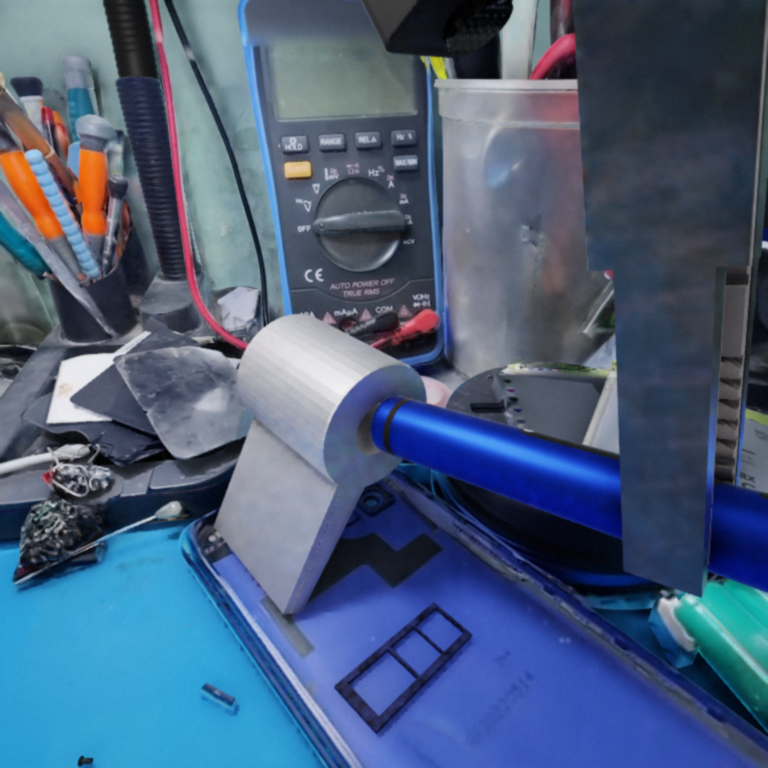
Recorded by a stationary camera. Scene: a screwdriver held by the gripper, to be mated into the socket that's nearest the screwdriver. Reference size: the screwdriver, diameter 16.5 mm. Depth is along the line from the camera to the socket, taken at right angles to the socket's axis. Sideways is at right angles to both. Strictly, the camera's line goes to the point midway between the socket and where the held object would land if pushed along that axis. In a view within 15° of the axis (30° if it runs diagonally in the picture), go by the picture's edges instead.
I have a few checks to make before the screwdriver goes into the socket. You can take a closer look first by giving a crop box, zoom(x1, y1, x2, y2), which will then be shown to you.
zoom(280, 310, 560, 590)
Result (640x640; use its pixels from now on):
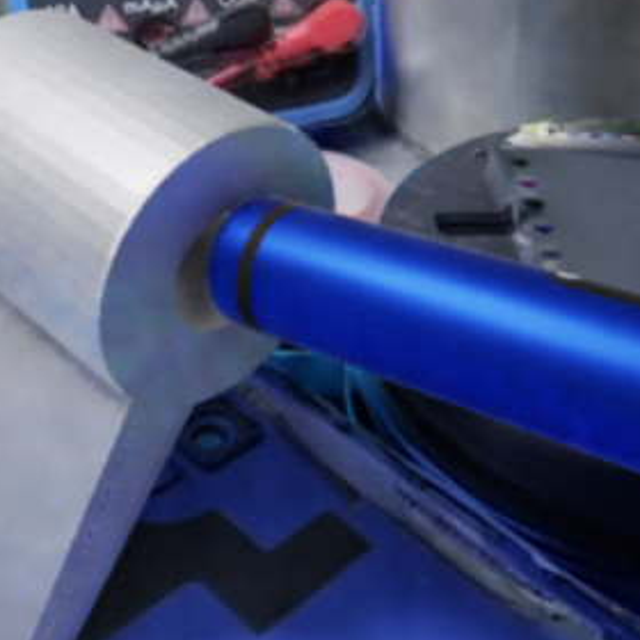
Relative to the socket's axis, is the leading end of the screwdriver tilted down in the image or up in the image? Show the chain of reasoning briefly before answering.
Leading end at [244, 256]
30 mm back along its center line: [452, 322]
If it were straight, that would be at [430, 376]
The difference has a component of 56.9 px up in the image
At about 9.28 px/mm, that's 56.9 / 9.28 = 6.1 mm
Its back end leans asin(6.1 / 30) = 12° that way, so its leading end points down in the image
Answer: Down
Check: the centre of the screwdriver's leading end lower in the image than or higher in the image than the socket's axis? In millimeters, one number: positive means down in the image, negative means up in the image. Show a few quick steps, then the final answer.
Leading end at [244, 256], socket at [226, 270]
Gap along the axis ≈ 2.2 mm
Pushed straight in, it lands at [232, 249]
Its miss has a component of 21.5 px up in the image
Scale that way ≈ 7.96 px/mm
Offset = 21.5 / 7.96 = 2.7 mm
Answer: -2.7
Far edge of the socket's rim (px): [260, 292]
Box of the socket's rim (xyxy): [173, 208, 276, 331]
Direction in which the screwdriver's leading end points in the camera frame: [-0.74, -0.19, 0.64]
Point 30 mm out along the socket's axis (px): [406, 390]
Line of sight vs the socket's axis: 52°
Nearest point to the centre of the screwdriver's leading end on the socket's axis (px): [237, 278]
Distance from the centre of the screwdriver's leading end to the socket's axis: 3.0 mm
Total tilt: 12°
